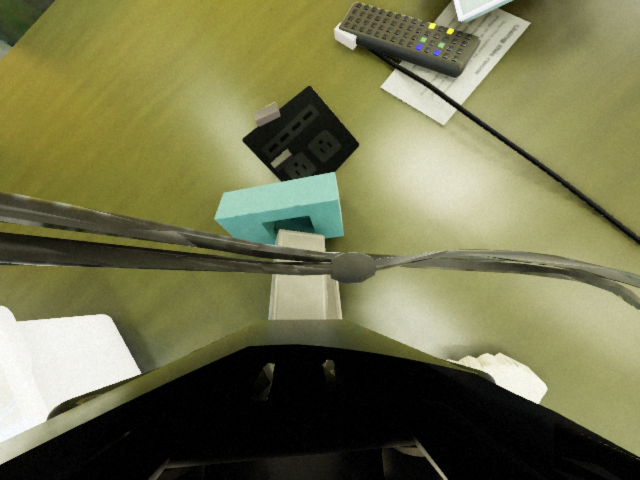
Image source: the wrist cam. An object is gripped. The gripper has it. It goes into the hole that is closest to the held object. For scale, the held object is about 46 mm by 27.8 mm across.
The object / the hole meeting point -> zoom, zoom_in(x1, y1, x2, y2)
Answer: zoom_in(190, 180, 360, 350)
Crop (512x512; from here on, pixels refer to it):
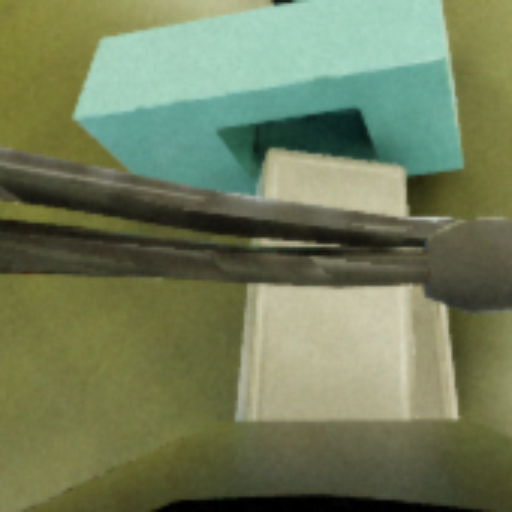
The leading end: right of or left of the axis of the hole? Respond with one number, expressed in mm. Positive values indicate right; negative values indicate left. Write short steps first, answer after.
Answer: Leading end at (329, 174), hole at (300, 145)
Gap along the axis ≈ 6.9 mm
Pushed straight in, it lands at (330, 158)
Its miss has a component of 30.1 px right
Scale that way ≈ 2.94 px/mm
Offset = 30.1 / 2.94 = 10.2 mm
=> 10.2
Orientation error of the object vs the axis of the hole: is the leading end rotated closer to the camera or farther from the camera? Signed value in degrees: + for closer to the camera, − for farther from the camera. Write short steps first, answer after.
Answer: If it were straight, the object would be seen about 56° from end-on
It's seen about 63° from end-on
Its rear end leans 63 - 56 = 7° farther from the camera, so its leading end points closer to the camera
=> 7
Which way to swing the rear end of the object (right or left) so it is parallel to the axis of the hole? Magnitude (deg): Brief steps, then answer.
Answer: Leading end at (329, 174)
50 mm back along its center line: (326, 321)
If it were straight, that would be at (324, 316)
The difference has a component of 2.1 px right
At about 3.37 px/mm, that's 2.1 / 3.37 = 0.6 mm
Its rear end leans asin(0.6 / 50) = 1° that way, so its leading end points left
=> 1° left
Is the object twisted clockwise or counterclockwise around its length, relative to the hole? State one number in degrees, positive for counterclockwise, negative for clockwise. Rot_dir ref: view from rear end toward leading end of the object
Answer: -30
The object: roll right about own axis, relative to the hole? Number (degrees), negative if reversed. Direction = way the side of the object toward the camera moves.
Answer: 30
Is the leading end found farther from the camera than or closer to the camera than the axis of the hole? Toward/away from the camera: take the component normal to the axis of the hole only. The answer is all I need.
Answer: farther
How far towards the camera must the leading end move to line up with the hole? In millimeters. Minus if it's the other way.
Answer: 6.4
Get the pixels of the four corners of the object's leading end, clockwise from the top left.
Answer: (267, 145), (405, 164), (380, 198), (257, 184)
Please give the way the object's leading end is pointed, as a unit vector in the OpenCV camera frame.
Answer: [-0.03, -0.89, 0.45]
